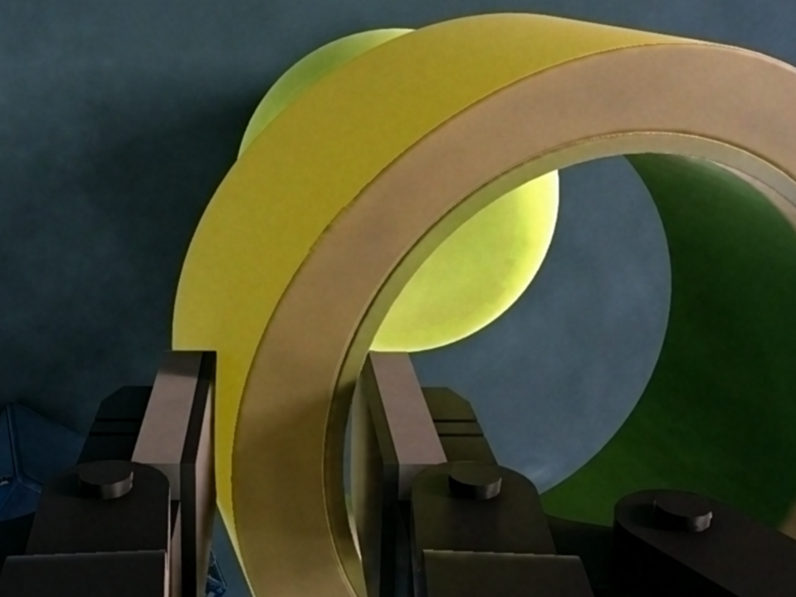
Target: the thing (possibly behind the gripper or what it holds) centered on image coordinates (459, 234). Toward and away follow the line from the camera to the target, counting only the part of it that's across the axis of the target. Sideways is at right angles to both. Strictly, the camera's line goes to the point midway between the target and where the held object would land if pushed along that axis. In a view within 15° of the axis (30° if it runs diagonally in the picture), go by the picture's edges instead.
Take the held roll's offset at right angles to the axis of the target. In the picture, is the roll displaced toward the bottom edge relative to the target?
Yes
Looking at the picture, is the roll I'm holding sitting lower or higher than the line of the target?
lower
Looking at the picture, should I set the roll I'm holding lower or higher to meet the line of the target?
higher
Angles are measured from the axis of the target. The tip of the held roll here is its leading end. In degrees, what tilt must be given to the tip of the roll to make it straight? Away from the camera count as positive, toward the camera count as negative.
-3°
